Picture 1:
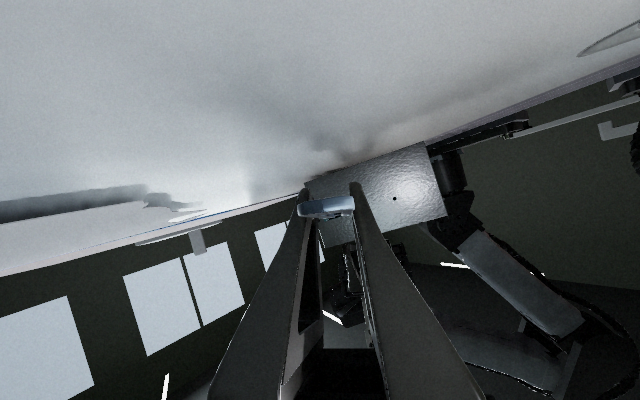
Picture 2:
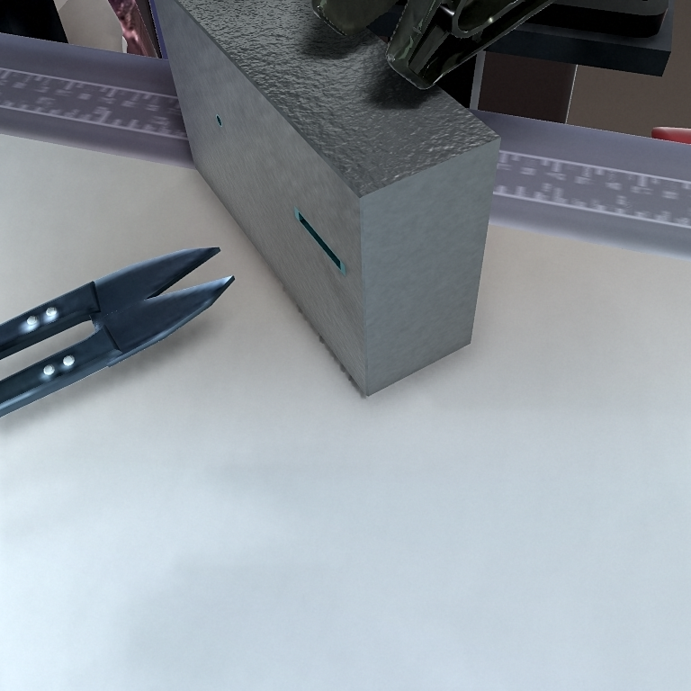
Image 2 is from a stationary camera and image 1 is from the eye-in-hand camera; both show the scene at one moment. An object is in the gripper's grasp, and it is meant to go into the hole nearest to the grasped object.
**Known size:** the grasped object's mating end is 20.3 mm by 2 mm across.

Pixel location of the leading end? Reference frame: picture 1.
(340, 214)

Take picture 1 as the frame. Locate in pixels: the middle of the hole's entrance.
(335, 216)

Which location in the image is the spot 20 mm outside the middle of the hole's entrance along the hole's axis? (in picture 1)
(332, 219)

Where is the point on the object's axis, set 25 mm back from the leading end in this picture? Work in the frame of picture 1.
(338, 213)

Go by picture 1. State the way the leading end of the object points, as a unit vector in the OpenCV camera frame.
[0.15, 0.10, 0.98]

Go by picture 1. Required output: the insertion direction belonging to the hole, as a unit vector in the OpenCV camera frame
[0.20, -0.07, 0.98]

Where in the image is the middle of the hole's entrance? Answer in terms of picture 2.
(319, 240)

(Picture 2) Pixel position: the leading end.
(227, 262)

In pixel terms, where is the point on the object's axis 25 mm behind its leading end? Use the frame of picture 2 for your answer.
(136, 306)

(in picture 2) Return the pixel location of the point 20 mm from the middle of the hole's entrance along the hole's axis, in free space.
(247, 271)

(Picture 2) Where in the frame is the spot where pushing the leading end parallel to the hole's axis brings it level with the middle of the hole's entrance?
(304, 229)

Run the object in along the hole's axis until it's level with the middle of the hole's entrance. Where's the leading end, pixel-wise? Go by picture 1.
(342, 211)

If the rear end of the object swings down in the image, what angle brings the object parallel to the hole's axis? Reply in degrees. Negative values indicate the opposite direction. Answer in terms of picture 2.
-2

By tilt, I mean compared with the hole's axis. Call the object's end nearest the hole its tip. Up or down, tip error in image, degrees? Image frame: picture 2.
Up 2°

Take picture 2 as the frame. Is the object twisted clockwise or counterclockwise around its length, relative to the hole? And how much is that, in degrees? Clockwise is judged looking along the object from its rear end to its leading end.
9° clockwise

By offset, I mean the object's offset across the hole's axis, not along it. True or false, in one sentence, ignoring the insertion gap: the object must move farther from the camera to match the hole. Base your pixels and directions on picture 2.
False, it must not move farther from the camera.

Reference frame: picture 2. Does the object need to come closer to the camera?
Yes.

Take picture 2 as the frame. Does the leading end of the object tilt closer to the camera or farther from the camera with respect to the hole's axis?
closer

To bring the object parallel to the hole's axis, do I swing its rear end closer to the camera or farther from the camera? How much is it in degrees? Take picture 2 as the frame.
10° closer

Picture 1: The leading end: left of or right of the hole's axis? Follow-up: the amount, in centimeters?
0.69 cm right

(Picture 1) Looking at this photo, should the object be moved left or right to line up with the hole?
It should be moved left.
